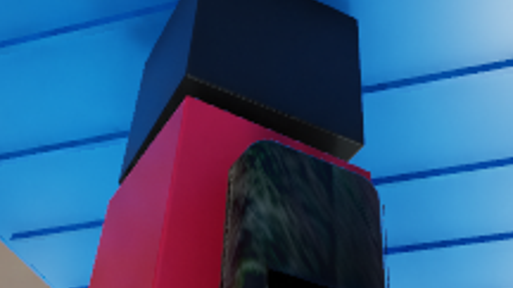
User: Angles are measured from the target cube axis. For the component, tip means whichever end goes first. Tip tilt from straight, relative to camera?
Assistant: 1.5° toward the camera.

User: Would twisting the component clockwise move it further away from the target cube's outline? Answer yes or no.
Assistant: Yes

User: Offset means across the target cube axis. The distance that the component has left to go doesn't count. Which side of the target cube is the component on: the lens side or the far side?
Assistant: the lens side

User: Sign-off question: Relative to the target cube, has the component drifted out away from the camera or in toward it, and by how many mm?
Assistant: In toward the camera, 2.5 mm

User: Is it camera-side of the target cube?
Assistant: Yes.
